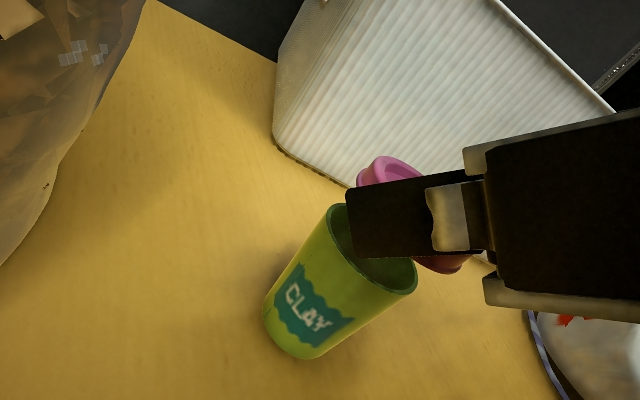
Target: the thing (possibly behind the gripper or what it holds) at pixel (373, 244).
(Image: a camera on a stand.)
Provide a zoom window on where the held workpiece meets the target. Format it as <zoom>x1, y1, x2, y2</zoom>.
<zoom>260, 150, 490, 380</zoom>
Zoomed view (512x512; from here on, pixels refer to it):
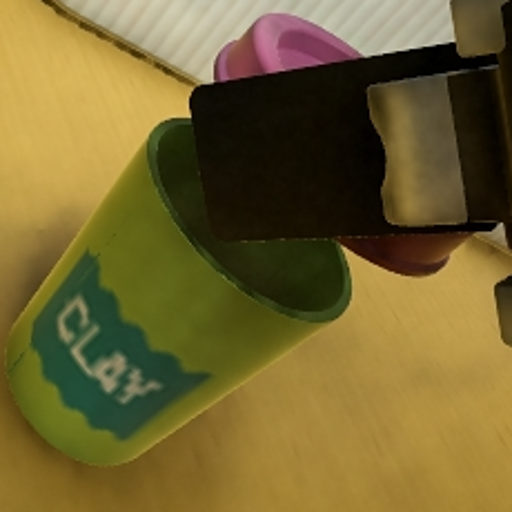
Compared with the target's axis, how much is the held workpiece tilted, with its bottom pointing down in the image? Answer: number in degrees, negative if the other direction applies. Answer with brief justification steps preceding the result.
Bottom at (330, 152)
10 mm back along its center line: (374, 111)
If it were straight, that would be at (373, 110)
The difference has a component of 1.3 px down in the image
At about 6.47 px/mm, that's 1.3 / 6.47 = 0.2 mm
Its top leans asin(0.2 / 10) = 1° that way, so its bottom points up in the image
Answer: -1
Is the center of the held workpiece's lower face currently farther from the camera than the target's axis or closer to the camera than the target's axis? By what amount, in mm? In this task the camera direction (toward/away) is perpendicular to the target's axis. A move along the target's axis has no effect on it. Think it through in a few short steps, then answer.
Bottom at (330, 152), target at (253, 211)
Gap along the axis ≈ 17.5 mm
Pushed straight on, it lands at (262, 219)
Its miss has a component of 1.0 px farther from the camera
Scale that way ≈ 2.62 px/mm
Offset = 1.0 / 2.62 = 0.4 mm
Answer: farther, 0.4 mm
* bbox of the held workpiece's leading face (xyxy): [212, 45, 444, 277]
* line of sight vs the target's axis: 63 degrees
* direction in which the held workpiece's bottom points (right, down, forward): [-0.57, 0.67, 0.47]
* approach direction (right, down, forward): [-0.57, 0.68, 0.46]
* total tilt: 1 degree
